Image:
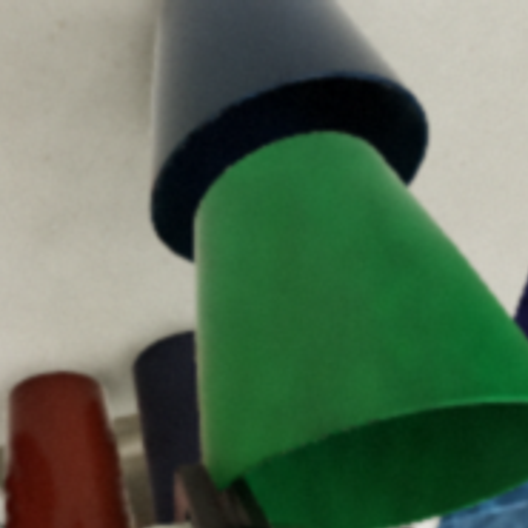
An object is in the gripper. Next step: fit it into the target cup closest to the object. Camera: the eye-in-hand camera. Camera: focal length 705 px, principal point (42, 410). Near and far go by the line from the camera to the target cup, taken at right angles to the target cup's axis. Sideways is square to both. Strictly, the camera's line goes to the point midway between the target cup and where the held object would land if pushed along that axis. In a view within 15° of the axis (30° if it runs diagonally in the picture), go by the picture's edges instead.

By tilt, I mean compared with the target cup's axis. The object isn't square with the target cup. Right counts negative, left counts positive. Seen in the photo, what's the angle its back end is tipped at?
-2°
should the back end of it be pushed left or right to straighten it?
left
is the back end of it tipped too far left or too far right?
right
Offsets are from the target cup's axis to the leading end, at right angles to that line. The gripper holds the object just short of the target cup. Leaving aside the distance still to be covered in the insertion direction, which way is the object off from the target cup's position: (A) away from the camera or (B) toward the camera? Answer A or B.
B
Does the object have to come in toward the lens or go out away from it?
out
